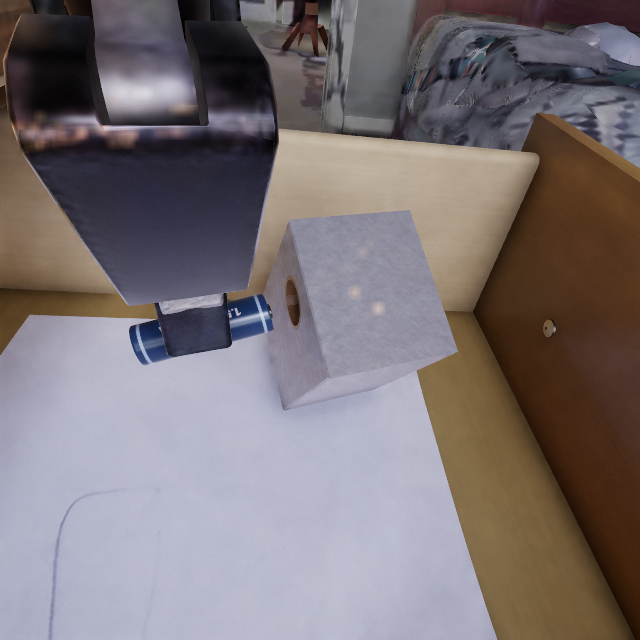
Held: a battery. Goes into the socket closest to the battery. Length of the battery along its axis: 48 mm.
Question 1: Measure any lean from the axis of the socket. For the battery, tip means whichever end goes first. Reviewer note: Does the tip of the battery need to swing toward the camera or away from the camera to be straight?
The tip needs to swing 8° away from the camera.
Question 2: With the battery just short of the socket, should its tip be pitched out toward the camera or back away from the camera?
Back away from the camera
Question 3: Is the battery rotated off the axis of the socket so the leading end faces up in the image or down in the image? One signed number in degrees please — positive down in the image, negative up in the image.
-7
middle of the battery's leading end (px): x=271, y=311
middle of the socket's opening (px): x=292, y=303
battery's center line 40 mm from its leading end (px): x=161, y=341
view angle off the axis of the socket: 75°
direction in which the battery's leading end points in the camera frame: [0.95, -0.27, 0.17]
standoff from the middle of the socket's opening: 0.83 cm
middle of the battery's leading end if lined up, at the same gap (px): x=270, y=306
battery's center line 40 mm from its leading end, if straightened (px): x=156, y=329
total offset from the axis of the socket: 0.21 cm
